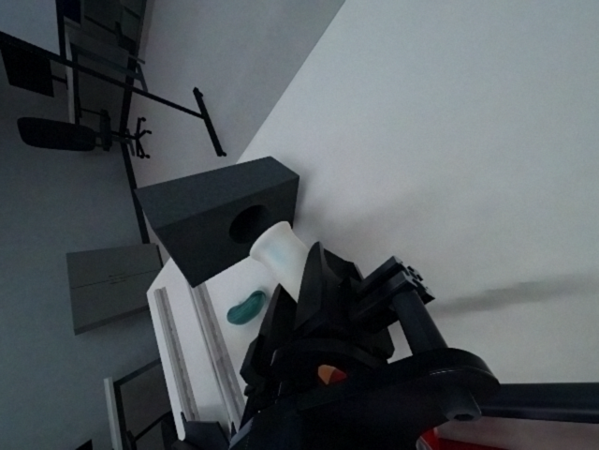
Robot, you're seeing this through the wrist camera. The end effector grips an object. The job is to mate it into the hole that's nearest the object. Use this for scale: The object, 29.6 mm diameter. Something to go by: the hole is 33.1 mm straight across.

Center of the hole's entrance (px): (251, 225)
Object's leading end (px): (269, 238)
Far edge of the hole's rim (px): (261, 234)
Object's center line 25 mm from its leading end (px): (298, 269)
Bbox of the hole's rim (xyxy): [229, 204, 271, 243]
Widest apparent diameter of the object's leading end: 51 px
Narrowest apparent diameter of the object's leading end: 16 px
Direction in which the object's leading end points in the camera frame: [-0.69, -0.68, 0.25]
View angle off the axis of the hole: 52 degrees
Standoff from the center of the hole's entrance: 2.35 cm
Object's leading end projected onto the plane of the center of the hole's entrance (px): (248, 216)
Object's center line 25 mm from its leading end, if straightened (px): (297, 268)
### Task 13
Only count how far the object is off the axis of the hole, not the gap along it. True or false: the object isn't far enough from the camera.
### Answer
True
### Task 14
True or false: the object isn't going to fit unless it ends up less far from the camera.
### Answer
False
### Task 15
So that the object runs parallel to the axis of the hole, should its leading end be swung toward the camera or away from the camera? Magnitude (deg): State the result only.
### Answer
Away, 13 degrees
